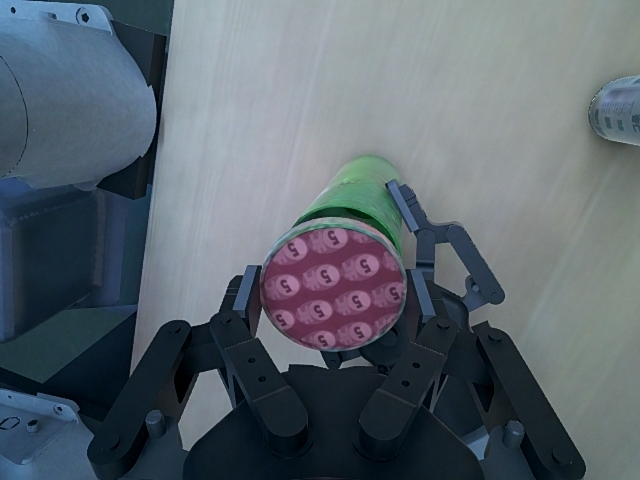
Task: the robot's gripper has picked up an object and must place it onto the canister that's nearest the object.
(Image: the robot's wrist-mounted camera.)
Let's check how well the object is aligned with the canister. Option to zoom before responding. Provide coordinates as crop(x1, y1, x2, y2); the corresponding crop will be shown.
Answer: crop(230, 160, 470, 400)
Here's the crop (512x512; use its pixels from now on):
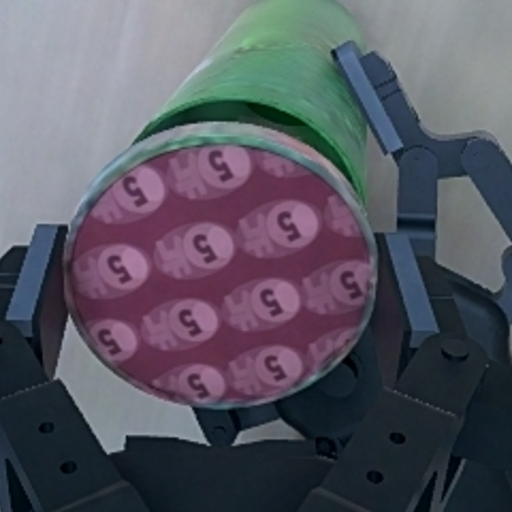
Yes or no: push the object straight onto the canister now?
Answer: No. Swing the object's tail end 11° left and 2° towards the camera, pivoting on its leading end. Shift the object 0.001 m towards the camera. Then push it straight on.
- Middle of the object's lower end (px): (219, 264)
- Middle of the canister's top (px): (234, 221)
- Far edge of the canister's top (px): (192, 327)
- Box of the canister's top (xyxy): [110, 95, 366, 337]
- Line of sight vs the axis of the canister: 23°
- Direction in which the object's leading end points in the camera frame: [0.02, -0.41, 0.91]
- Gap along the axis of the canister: 0.025 m
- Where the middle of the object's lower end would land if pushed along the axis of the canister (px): (235, 224)
